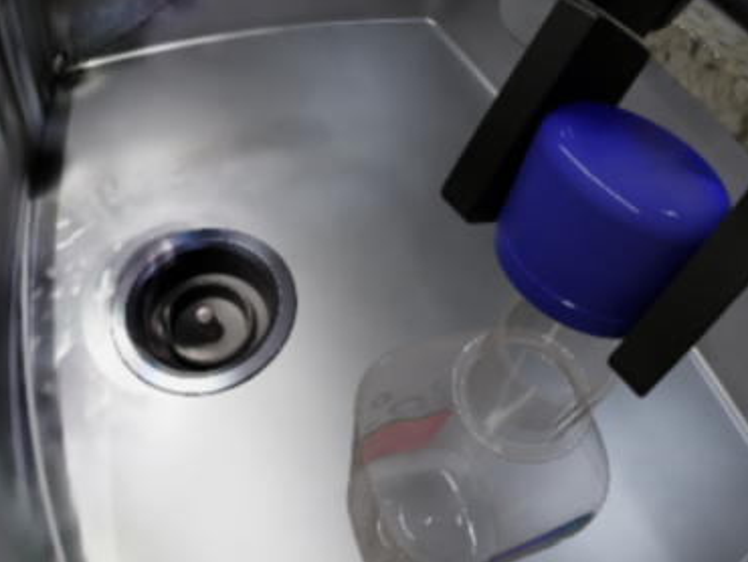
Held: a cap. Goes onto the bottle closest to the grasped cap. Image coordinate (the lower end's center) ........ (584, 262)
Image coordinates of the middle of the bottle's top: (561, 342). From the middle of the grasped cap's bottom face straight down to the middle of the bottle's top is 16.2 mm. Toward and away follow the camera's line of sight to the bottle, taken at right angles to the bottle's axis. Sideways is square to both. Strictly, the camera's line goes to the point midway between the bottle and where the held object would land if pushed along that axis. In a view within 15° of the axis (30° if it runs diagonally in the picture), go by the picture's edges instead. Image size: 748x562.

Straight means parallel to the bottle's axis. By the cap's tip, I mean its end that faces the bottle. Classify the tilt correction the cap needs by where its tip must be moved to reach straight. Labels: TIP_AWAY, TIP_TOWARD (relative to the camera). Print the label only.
TIP_AWAY
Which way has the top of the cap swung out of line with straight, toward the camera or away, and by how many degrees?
Away from the camera, 6°
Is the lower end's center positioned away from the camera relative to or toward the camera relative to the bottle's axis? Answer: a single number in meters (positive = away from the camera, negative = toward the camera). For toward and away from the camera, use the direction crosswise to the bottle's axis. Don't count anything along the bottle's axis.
0.0033
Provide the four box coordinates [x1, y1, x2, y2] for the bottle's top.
[495, 285, 623, 405]
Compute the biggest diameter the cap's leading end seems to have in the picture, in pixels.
192 px
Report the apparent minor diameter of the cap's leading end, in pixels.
116 px
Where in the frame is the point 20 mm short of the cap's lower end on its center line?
(642, 164)
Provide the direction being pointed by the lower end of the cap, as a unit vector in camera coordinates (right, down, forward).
[-0.30, 0.65, 0.69]
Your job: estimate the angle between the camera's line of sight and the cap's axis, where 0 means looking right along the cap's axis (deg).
53 degrees
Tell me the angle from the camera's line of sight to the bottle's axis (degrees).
39 degrees
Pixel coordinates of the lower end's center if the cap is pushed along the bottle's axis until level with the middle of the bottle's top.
(549, 316)
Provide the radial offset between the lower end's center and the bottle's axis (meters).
0.0057 m
